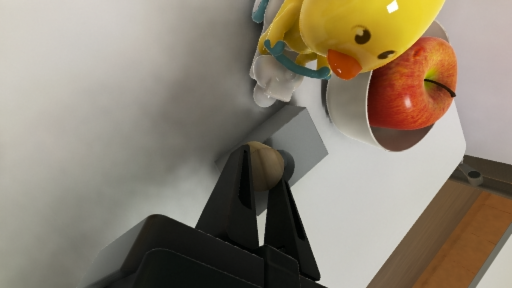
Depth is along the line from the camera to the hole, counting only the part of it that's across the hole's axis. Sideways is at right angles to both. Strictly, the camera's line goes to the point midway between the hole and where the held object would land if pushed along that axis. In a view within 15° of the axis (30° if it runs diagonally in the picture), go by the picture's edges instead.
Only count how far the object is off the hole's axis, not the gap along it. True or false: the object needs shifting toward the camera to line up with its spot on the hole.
False
